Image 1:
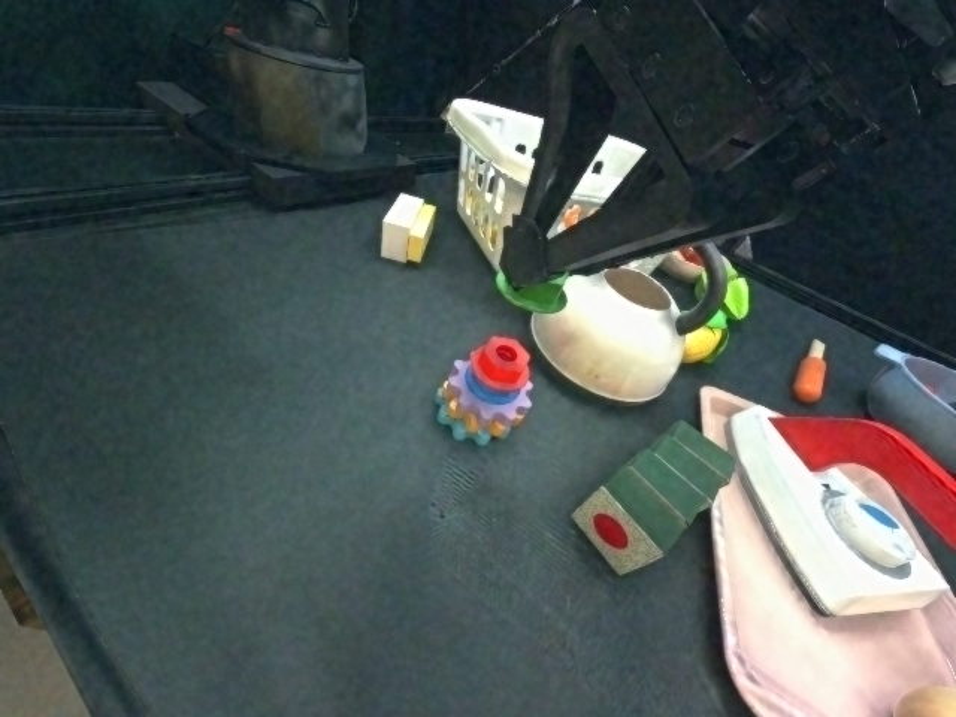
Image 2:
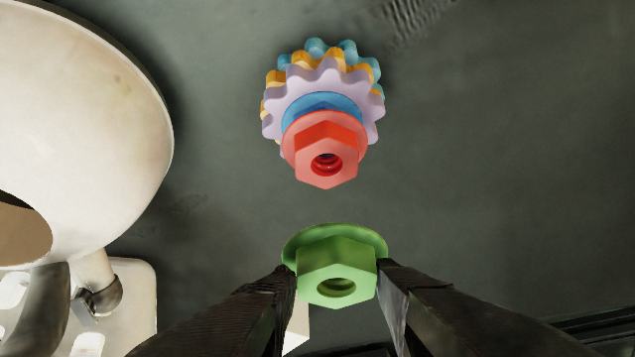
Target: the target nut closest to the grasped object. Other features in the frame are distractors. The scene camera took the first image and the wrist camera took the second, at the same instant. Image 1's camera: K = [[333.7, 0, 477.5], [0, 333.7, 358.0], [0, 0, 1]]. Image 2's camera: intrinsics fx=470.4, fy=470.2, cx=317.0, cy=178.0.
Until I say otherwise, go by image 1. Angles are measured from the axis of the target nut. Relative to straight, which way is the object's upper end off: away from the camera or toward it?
Its upper end is off away from the camera.

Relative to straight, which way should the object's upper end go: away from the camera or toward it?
Its upper end should go toward the camera.

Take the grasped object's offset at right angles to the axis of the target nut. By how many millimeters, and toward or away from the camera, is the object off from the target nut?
1.0 mm away from the camera.

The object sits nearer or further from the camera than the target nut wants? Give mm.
Further, 1.0 mm.
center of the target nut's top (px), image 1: [507, 352]
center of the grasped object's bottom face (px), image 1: [530, 291]
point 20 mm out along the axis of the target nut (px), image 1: [519, 324]
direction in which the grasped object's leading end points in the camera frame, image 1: [-0.26, 0.70, 0.66]
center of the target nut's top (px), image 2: [326, 165]
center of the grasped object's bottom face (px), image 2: [334, 252]
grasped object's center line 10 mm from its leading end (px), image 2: [336, 279]
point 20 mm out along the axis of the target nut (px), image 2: [330, 205]
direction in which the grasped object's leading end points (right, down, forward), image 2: [-0.02, -0.73, 0.68]
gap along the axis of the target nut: 3.90 cm
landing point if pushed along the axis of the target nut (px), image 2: [326, 169]
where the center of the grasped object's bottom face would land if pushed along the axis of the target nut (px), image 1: [505, 350]

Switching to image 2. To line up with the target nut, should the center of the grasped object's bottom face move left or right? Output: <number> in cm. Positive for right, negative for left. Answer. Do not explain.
0.01

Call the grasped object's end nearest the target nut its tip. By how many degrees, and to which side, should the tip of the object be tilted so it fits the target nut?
2° to the left

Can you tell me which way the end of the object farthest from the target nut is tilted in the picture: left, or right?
Left
